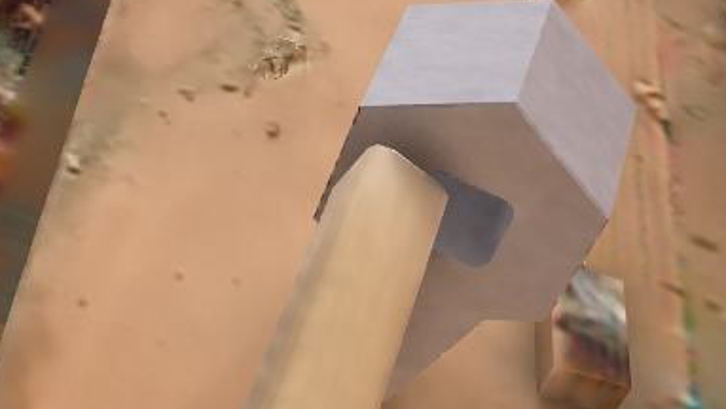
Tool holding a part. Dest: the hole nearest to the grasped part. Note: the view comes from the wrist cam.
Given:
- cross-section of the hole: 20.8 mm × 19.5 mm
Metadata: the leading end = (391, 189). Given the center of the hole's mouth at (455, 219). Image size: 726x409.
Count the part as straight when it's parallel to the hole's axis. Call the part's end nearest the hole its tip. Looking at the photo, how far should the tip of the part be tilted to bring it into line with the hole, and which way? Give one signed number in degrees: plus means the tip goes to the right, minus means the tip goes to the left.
2°
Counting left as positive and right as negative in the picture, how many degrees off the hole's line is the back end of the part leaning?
-2°
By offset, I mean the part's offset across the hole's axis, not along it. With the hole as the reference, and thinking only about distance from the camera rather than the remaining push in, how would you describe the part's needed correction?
Further from the camera
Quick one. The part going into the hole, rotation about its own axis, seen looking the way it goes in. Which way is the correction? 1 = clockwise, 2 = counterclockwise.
2
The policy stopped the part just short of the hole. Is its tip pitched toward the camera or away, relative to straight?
Its tip is pitched away from the camera.
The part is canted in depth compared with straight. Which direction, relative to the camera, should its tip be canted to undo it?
Toward the camera
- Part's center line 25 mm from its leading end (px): (366, 259)
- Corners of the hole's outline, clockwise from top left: (425, 164), (520, 206), (483, 272), (393, 232)
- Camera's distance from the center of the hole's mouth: 30.6 cm
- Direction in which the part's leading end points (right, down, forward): [0.24, -0.64, 0.73]
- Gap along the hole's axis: 5.6 mm
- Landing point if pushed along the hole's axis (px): (398, 173)
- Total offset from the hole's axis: 15.4 mm
